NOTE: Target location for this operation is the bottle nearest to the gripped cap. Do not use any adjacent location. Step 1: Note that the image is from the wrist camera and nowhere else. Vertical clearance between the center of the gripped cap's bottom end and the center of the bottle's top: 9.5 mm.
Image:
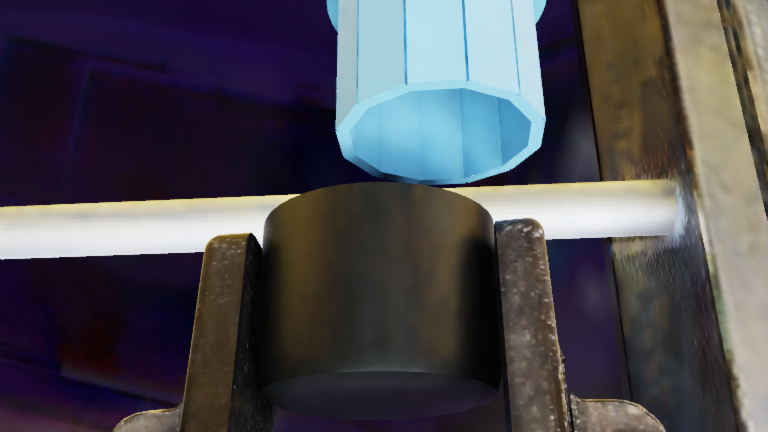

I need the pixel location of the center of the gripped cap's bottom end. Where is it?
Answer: (378, 231)
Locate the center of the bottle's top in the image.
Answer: (440, 139)
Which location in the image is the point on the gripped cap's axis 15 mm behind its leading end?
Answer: (379, 320)
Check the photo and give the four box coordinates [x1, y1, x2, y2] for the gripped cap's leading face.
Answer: [264, 181, 493, 269]
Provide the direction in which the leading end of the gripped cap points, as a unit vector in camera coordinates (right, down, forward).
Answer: [-0.01, -0.92, 0.40]
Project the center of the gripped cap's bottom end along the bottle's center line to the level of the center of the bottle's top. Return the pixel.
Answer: (378, 180)
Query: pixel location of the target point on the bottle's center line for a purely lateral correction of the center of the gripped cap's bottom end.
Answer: (442, 195)
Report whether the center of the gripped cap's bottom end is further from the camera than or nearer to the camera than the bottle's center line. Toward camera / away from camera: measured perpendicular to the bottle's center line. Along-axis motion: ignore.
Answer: Further
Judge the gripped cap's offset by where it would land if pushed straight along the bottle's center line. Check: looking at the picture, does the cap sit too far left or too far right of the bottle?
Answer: Too far left
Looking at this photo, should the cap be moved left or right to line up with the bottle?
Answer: It should be moved right.
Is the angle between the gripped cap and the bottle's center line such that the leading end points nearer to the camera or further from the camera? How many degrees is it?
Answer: 0.6 degrees nearer
